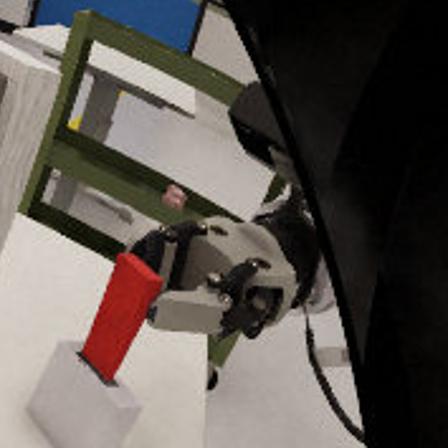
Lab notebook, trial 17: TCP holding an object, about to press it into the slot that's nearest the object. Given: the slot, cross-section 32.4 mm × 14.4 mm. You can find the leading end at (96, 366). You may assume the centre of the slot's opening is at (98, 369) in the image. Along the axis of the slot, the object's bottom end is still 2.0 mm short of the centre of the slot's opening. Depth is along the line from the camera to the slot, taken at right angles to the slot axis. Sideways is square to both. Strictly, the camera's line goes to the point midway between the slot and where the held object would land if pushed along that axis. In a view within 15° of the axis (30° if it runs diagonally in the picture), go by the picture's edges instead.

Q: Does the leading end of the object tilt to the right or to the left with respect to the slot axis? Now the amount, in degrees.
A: 1 degree right
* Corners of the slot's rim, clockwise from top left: (75, 351), (90, 352), (121, 386), (106, 386)
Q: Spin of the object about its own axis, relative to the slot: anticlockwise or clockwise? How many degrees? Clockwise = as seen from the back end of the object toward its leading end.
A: 1 degree clockwise
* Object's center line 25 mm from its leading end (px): (113, 330)
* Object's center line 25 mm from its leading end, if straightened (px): (114, 331)
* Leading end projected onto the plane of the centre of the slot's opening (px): (95, 368)
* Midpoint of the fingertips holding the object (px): (129, 298)
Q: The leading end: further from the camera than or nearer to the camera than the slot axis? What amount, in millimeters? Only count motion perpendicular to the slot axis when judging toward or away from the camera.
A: Unclear from this view: somewhere between 5 mm nearer and 11 mm further. A closer look or another angle would help.
